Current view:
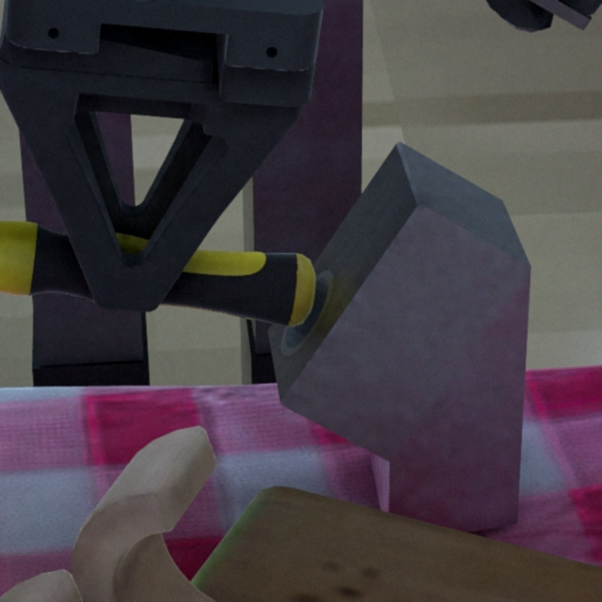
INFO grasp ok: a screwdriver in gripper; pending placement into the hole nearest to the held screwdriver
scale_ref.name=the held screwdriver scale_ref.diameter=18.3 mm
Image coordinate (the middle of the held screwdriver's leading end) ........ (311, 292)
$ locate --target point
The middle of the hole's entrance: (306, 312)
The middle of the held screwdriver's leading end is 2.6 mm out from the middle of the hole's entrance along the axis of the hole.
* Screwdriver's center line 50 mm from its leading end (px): (111, 269)
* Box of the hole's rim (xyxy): [285, 277, 328, 347]
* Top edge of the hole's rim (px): (325, 277)
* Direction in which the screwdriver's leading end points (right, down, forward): [0.98, 0.11, 0.15]
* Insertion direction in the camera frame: [0.84, 0.45, 0.30]
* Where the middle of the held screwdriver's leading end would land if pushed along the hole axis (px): (320, 297)

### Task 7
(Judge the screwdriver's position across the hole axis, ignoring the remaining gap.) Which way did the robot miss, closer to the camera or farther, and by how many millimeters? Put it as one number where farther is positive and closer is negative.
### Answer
-4 mm

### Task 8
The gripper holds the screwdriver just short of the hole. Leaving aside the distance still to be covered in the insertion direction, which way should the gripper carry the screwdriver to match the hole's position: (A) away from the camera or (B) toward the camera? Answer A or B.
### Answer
A

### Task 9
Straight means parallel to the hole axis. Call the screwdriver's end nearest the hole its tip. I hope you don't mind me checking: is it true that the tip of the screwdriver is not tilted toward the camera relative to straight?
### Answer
No

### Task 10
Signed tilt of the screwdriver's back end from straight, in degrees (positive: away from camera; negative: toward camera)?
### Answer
+8°

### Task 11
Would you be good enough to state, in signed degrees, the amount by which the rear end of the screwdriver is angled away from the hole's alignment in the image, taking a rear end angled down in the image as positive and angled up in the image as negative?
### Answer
+22°

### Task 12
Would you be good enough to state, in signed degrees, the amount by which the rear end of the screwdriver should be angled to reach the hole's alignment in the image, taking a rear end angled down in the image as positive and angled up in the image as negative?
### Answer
-22°

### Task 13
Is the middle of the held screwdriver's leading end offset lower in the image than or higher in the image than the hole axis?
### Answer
Higher

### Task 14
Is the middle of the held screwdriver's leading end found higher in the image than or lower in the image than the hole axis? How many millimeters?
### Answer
Higher, 5 mm
